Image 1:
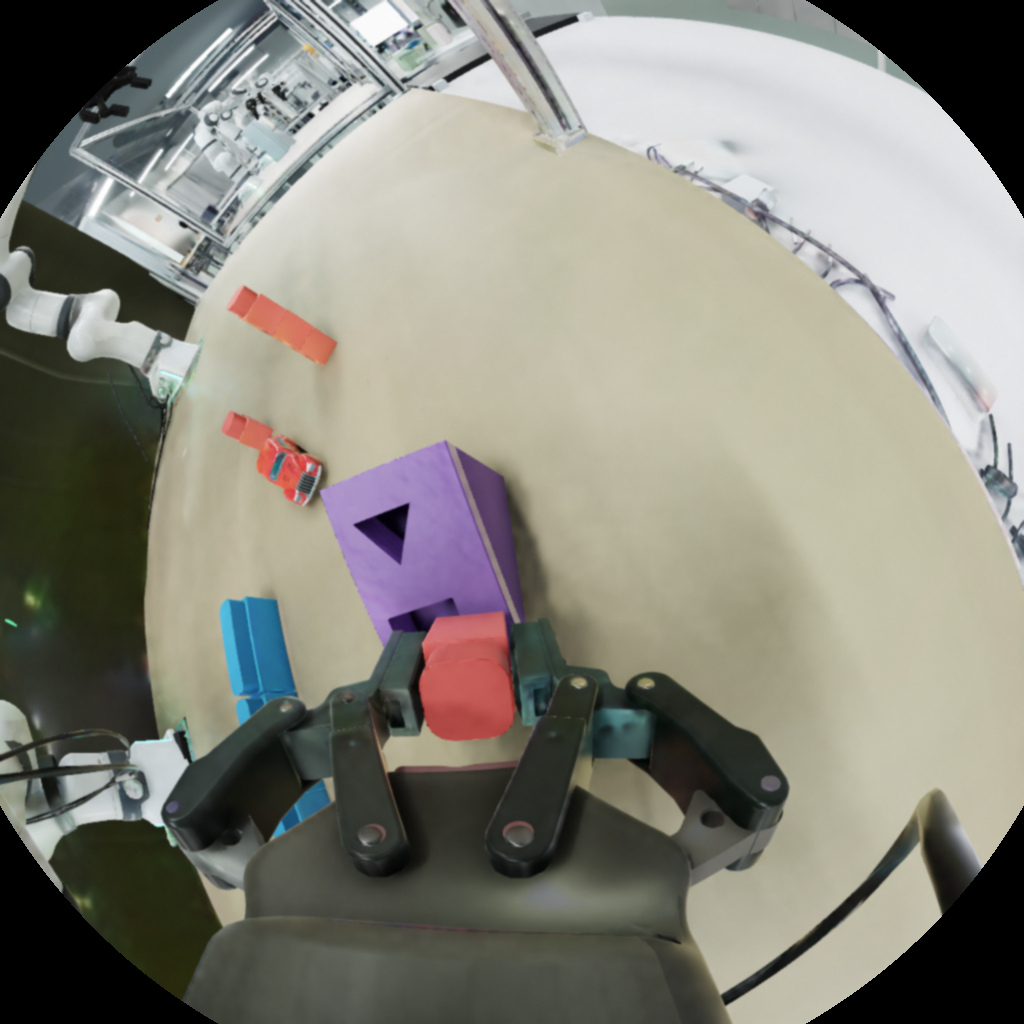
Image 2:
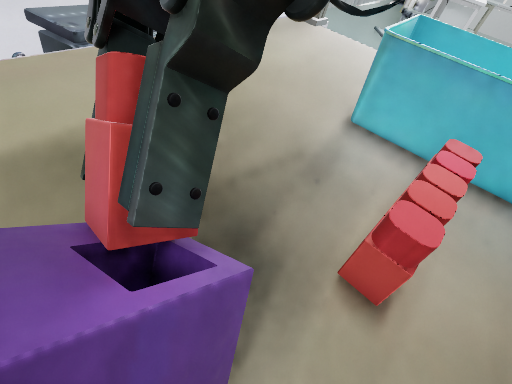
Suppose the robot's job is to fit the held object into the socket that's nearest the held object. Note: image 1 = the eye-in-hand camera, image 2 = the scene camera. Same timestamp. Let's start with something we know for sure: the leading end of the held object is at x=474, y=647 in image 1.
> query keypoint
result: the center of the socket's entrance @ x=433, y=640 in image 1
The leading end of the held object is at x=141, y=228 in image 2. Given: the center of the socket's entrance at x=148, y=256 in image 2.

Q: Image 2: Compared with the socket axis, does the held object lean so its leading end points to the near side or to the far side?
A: Far side
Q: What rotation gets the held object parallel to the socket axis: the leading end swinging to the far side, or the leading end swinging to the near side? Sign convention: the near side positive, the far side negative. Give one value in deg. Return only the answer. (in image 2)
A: 3
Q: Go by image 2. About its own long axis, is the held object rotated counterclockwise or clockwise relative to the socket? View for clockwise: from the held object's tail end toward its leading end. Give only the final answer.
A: Clockwise
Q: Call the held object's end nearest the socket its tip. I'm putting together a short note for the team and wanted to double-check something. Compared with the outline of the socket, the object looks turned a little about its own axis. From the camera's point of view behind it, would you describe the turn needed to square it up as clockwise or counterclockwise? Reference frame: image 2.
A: Counterclockwise
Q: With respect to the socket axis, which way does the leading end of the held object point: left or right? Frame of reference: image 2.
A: Right
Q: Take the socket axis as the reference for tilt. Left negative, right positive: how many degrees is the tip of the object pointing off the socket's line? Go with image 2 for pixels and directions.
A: 7°
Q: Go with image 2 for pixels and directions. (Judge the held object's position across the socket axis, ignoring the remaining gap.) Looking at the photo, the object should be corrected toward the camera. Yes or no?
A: Yes
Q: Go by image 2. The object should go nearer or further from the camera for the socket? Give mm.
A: Nearer, 18.7 mm.
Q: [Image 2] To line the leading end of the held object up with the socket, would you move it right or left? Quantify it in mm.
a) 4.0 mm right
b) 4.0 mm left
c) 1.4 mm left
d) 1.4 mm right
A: a
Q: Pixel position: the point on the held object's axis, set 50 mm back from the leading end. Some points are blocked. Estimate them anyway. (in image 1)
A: x=468, y=691
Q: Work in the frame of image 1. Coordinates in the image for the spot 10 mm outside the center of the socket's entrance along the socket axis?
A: x=430, y=649
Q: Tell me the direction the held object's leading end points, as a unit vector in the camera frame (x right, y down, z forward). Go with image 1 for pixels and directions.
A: [-0.05, 0.02, 1.00]
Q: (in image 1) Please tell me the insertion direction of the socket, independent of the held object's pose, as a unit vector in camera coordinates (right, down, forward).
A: [-0.06, -0.10, 0.99]
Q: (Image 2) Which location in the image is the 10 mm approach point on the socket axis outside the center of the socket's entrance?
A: x=153, y=227
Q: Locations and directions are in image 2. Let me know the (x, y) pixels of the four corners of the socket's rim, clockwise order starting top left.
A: x=68, y=246, x=158, y=234, x=218, y=265, x=130, y=292
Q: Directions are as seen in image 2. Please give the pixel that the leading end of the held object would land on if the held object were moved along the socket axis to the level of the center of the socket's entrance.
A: x=139, y=236
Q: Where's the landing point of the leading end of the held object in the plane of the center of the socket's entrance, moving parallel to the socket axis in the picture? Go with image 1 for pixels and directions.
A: x=474, y=644
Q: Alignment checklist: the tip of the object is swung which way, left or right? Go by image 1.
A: right
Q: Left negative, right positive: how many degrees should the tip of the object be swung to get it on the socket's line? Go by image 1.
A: -2°
